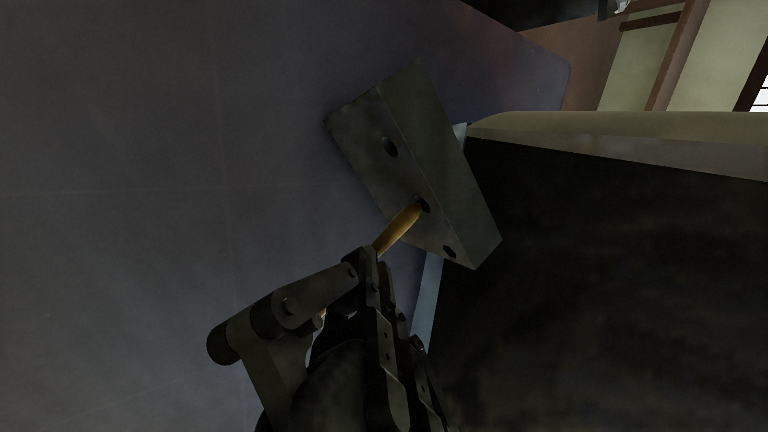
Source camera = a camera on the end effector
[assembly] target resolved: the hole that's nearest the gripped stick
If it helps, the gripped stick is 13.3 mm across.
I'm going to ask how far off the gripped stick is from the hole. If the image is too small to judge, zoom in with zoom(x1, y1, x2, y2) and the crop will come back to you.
zoom(360, 150, 460, 250)
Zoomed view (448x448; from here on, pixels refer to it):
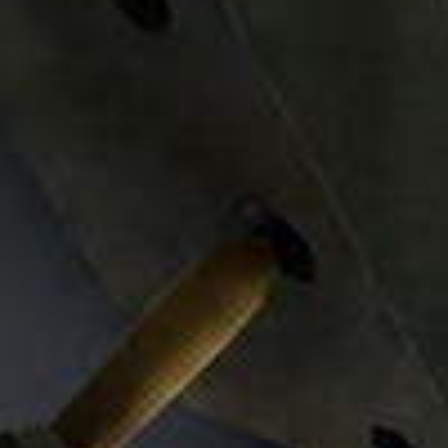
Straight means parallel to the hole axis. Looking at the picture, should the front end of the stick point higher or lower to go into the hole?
lower
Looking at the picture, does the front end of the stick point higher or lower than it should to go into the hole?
higher
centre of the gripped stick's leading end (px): [263, 244]
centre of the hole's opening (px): [279, 244]
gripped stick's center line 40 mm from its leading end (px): [107, 408]
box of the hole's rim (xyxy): [244, 206, 315, 282]
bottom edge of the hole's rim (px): [312, 280]
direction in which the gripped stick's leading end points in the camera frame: [0.67, -0.67, 0.33]
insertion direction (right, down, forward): [0.72, -0.63, 0.30]
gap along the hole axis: 2.1 mm
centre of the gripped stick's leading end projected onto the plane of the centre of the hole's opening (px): [272, 237]
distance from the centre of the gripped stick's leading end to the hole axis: 1.8 mm
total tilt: 4°
